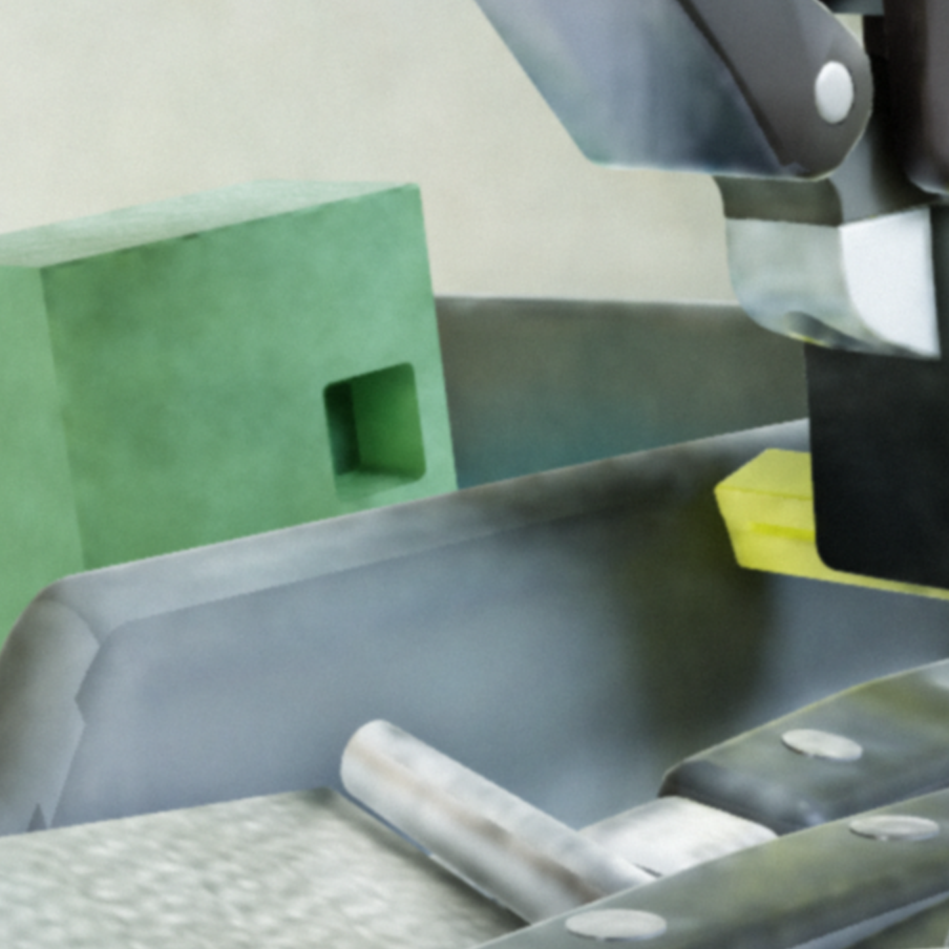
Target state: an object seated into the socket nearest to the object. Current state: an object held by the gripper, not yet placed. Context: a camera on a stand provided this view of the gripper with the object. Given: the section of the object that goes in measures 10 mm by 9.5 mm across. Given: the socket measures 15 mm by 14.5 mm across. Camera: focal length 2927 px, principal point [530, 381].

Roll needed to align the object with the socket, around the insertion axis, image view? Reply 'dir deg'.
cw 14.0

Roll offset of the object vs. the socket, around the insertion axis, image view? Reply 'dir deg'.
ccw 14.0

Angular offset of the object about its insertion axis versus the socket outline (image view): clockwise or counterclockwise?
counterclockwise

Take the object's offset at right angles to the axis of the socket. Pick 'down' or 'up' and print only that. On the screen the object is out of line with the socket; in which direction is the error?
down

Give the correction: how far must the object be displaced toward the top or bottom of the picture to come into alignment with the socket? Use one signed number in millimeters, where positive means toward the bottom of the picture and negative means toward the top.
-3 mm

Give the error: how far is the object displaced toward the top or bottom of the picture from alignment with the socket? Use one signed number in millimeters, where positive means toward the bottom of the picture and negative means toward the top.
+3 mm
